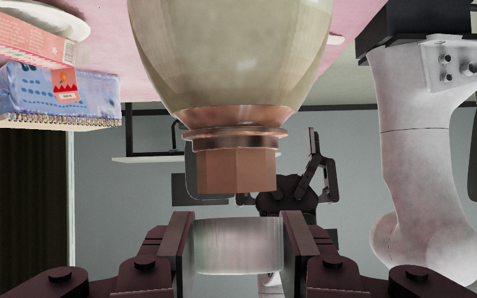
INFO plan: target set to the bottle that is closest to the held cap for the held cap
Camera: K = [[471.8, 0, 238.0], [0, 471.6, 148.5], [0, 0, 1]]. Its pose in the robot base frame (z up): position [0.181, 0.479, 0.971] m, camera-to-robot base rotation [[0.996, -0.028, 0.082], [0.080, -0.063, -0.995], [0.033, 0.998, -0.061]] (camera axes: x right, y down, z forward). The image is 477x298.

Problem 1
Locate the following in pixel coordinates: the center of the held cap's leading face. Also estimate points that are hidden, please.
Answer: (238, 218)

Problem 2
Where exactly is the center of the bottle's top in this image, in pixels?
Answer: (237, 191)

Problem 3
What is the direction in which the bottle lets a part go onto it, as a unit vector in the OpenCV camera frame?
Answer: [-0.03, -1.00, 0.06]

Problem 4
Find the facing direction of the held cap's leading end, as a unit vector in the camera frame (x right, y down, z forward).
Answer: [-0.03, -0.98, 0.19]

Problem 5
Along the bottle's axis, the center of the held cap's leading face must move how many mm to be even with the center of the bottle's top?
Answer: 8.9 mm

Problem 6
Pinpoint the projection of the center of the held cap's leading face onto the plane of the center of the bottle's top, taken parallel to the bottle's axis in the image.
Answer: (237, 191)

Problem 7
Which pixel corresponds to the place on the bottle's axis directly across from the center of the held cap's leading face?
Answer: (238, 222)

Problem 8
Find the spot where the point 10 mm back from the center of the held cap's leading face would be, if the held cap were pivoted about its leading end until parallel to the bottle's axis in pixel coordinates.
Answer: (239, 250)

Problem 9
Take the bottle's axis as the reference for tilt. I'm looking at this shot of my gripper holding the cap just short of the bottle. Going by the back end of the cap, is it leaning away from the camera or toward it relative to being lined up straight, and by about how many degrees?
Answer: Toward the camera, 7°

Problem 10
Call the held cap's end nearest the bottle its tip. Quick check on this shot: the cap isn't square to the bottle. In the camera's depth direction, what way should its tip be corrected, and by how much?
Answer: Toward the camera, 7°

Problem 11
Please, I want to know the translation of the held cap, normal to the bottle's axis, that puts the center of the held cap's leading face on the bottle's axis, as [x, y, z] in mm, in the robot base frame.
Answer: [-0.8, 10.4, 0.0]

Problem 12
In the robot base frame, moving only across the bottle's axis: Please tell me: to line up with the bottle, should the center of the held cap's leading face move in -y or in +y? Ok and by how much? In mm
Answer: Unclear from this view: somewhere between 7.0 mm +y and 22.0 mm +y. A closer look or another angle would help.

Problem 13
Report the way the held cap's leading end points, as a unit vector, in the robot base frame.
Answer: [0.02, -0.13, -0.99]
